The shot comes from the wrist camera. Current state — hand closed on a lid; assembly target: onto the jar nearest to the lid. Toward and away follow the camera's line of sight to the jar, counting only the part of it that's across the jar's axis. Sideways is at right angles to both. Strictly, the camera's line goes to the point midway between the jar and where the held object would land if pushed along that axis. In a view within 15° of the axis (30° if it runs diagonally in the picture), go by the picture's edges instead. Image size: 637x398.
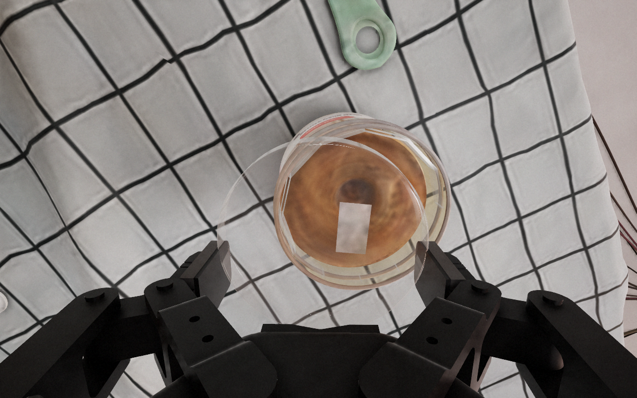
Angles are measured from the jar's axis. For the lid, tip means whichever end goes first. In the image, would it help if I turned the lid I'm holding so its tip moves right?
No

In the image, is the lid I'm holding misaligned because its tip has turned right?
Yes

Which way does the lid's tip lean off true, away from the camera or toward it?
Away

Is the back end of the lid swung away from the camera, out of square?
No
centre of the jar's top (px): [364, 215]
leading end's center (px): [322, 234]
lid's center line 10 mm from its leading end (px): [322, 245]
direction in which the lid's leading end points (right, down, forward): [0.02, -0.33, 0.94]
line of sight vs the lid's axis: 26 deg
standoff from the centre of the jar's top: 9.1 mm
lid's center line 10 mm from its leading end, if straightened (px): [324, 245]
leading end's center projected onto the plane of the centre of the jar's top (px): [320, 226]
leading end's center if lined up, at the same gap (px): [369, 223]
